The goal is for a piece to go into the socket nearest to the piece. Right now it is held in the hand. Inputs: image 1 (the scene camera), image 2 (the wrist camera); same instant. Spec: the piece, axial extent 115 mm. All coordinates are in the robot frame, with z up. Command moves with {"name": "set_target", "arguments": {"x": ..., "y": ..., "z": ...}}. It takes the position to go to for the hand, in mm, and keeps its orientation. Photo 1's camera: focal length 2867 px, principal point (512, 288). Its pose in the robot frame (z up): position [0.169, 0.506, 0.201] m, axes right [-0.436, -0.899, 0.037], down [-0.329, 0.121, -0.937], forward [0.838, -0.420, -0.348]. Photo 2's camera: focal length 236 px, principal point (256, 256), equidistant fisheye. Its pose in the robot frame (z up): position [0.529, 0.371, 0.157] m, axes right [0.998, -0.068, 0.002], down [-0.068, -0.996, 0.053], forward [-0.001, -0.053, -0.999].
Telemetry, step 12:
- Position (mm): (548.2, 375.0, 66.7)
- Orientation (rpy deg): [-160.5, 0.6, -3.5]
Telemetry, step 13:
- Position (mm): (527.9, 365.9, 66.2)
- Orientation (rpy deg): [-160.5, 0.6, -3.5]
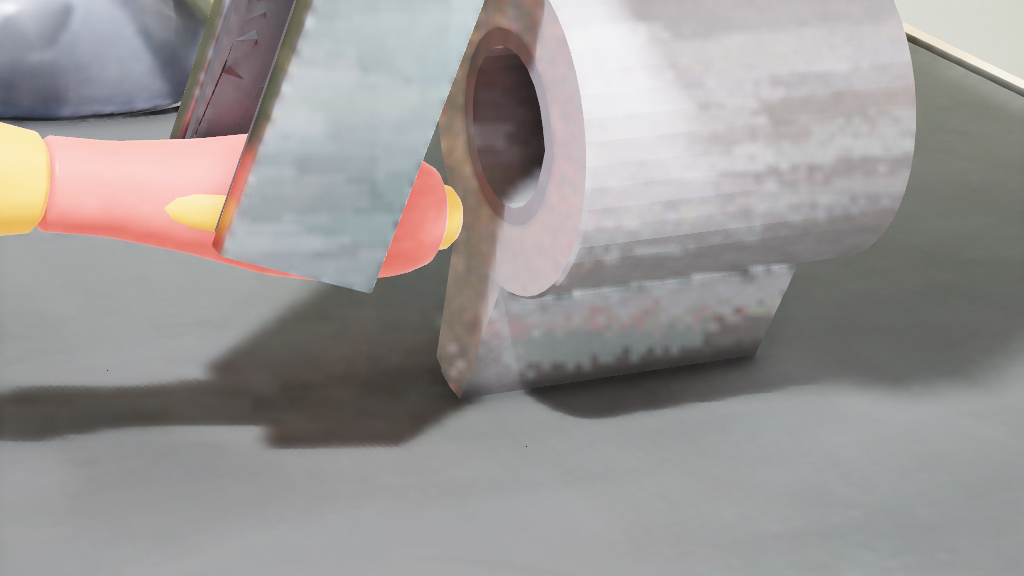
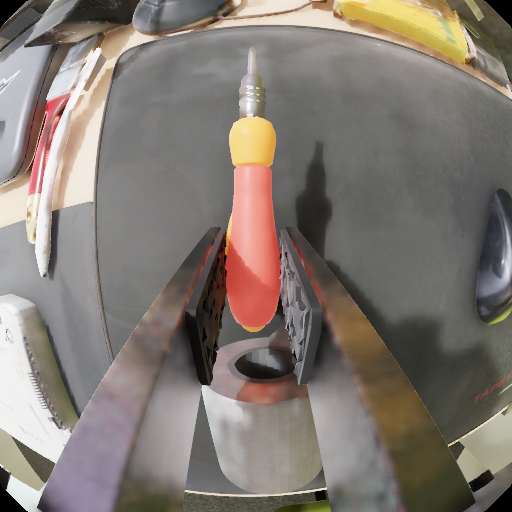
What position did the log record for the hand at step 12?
(548.2, 375.0, 66.7)
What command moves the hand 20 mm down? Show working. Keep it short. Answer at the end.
Now at (527.9, 365.9, 66.2)
Move by (0.0, 0.0, -20.0)
x: 527.9 + 0.0 = 527.9
y: 365.9 + 0.0 = 365.9
z: 66.2 - 20.0 = 46.2
=> {"name": "set_target", "arguments": {"x": 527.9, "y": 365.9, "z": 46.2}}
